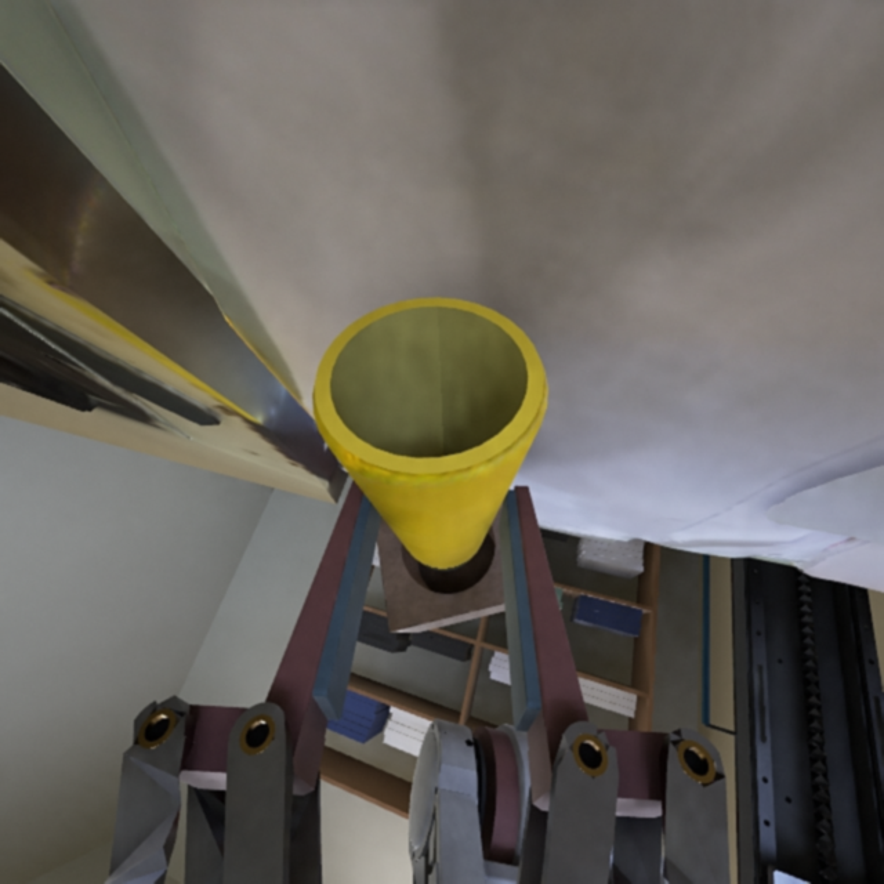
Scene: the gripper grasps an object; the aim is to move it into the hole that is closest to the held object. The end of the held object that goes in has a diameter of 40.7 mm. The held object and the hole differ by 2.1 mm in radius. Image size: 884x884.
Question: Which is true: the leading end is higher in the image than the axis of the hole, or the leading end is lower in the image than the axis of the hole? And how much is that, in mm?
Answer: higher, 2 mm

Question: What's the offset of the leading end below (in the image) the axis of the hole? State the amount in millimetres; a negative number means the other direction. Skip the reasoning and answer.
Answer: -2
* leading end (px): (444, 535)
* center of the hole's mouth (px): (447, 543)
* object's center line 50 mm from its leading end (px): (439, 490)
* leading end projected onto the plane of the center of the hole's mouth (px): (445, 538)

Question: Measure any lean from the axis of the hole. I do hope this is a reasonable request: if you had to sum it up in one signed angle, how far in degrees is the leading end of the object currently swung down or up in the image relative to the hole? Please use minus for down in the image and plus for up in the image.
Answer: -5.7°

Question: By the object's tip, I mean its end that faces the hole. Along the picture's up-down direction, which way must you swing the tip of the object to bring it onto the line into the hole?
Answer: Upward

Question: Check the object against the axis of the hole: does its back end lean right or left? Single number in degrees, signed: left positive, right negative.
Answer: -6.4

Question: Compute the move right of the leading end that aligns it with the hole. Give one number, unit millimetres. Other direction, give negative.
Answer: +1

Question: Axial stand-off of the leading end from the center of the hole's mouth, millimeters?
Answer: Hard to tell when looking along the axis: about 0 to 19 mm. A look from the side would help.
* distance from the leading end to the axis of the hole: 2 mm
